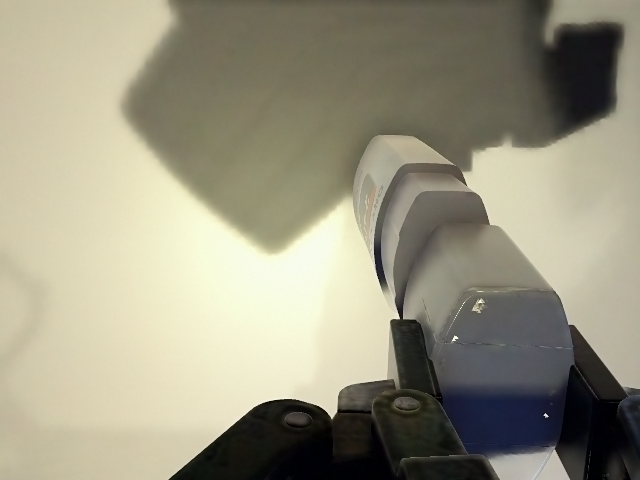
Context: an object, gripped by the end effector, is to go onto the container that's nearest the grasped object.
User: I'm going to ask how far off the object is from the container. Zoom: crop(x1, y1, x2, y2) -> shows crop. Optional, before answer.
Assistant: crop(250, 100, 590, 440)
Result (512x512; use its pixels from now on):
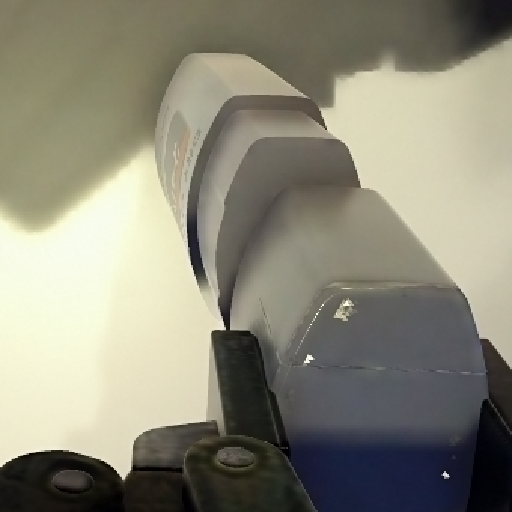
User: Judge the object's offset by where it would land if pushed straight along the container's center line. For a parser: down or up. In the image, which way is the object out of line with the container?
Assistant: down
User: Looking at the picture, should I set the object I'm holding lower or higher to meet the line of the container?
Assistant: higher
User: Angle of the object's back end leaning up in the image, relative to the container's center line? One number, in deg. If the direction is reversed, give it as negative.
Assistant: -3
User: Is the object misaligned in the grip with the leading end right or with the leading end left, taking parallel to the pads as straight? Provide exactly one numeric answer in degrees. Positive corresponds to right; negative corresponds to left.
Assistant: -1
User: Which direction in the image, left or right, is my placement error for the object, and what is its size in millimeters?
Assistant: Right, 4.7 mm
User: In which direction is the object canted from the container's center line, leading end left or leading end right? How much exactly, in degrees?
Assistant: right, 3 deg
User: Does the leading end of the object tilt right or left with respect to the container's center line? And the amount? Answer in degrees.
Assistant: right, 3 deg
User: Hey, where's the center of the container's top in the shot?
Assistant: x=290, y=253
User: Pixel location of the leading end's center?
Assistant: x=317, y=313
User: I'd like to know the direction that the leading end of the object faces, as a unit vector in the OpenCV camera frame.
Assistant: [0.01, -0.31, 0.95]
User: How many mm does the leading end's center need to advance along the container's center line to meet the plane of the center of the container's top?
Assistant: 1.9 mm
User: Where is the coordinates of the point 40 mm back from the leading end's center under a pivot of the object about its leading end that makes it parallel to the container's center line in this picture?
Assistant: x=383, y=416
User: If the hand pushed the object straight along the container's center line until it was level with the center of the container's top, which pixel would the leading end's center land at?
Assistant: x=315, y=309
